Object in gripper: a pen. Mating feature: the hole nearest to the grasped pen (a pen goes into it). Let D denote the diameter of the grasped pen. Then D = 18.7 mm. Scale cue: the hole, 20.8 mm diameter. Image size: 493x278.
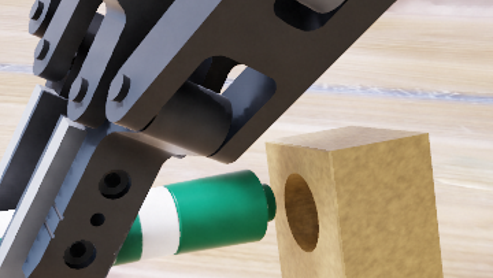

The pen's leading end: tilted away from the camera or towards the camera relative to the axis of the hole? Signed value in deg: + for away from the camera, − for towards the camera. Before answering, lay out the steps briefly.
Leading end at [268, 202]
30 mm back along its center line: [156, 222]
If it were straight, that would be at [154, 225]
The difference has a component of 2.2 px towards the camera
At about 0.89 px/mm, that's 2.2 / 0.89 = 2.5 mm
Its rear end leans asin(2.5 / 30) = 5° that way, so its leading end points away from the camera
=> +5
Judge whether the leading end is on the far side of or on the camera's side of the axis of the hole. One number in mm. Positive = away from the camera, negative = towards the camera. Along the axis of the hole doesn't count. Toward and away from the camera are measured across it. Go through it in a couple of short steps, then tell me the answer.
Leading end at [268, 202], hole at [300, 212]
Gap along the axis ≈ 6.7 mm
Pushed straight in, it lands at [291, 197]
Its miss has a component of 5.7 px away from the camera
Scale that way ≈ 1.47 px/mm
Offset = 5.7 / 1.47 = 3.9 mm
=> +3.9
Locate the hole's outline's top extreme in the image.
[292, 173]
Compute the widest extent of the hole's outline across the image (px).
81 px
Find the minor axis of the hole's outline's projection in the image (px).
31 px
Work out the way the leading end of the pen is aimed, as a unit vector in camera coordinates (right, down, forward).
[0.86, -0.12, 0.49]
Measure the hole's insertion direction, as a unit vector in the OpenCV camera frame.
[0.90, -0.15, 0.42]
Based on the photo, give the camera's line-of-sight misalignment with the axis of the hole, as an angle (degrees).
67°
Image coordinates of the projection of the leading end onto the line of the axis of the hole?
[276, 217]
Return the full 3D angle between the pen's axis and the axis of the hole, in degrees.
5°
